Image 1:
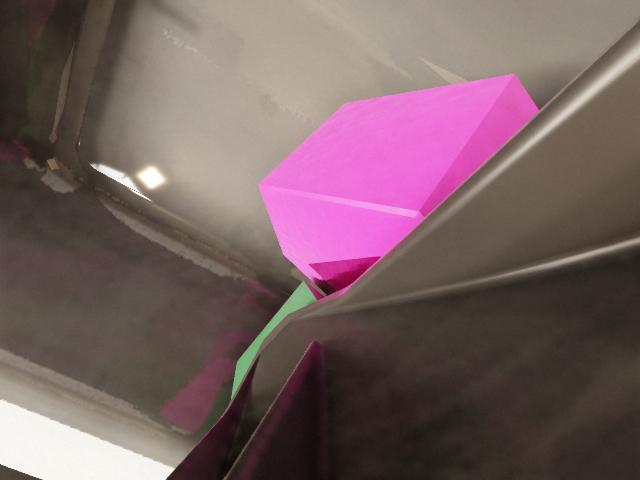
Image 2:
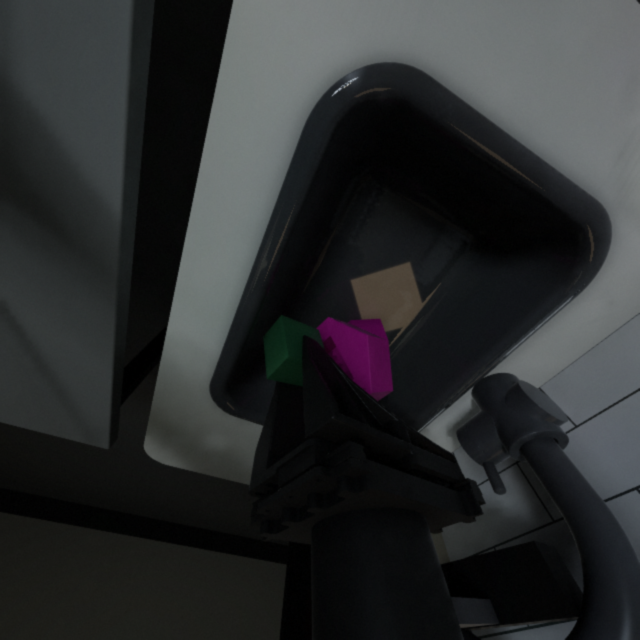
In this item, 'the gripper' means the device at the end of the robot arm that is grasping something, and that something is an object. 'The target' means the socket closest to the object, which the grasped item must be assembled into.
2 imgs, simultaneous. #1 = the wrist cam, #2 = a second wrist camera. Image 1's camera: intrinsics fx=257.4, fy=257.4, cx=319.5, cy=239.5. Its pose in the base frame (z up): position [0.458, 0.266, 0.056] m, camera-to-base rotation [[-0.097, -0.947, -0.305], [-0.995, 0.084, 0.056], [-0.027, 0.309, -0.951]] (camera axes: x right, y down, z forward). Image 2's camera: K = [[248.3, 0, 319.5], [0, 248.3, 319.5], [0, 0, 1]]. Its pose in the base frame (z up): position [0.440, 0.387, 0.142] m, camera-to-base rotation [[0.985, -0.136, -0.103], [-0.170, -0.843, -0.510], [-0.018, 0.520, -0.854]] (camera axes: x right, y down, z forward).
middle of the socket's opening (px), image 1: [368, 295]
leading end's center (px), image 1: [347, 321]
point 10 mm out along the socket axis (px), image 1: [347, 326]
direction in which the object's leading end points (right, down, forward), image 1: [0.63, -0.77, 0.08]
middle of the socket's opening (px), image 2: [329, 366]
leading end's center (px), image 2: [314, 357]
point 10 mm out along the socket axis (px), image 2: [321, 365]
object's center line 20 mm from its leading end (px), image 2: [293, 351]
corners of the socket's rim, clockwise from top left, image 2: [308, 355], [330, 335], [354, 378], [328, 398]
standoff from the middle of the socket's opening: 7 mm
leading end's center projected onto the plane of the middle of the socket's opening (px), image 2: [319, 358]
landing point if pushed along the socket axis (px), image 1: [360, 303]
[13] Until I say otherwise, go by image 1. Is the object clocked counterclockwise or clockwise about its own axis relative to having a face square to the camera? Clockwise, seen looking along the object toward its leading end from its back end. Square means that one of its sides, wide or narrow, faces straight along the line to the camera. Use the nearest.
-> clockwise
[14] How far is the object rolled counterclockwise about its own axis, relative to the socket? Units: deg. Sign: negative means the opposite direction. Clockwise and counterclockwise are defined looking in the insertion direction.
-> -1
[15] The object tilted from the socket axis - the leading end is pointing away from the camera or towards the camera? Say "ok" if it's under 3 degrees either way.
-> towards
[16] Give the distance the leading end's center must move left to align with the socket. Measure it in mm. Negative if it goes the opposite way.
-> -1
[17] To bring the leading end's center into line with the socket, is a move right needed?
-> yes
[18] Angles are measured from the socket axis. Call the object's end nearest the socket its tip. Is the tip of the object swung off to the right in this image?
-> Yes.
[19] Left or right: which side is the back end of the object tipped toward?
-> Left
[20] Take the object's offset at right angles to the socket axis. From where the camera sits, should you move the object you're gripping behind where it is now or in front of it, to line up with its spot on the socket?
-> In front
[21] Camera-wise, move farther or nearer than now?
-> Nearer
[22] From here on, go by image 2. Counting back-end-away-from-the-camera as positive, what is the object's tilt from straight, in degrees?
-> 13 degrees
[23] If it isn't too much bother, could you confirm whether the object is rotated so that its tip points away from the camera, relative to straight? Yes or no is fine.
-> No
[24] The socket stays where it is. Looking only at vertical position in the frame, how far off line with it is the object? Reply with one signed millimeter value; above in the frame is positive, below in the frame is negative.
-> +5 mm
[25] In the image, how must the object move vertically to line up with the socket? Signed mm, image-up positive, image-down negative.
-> -5 mm
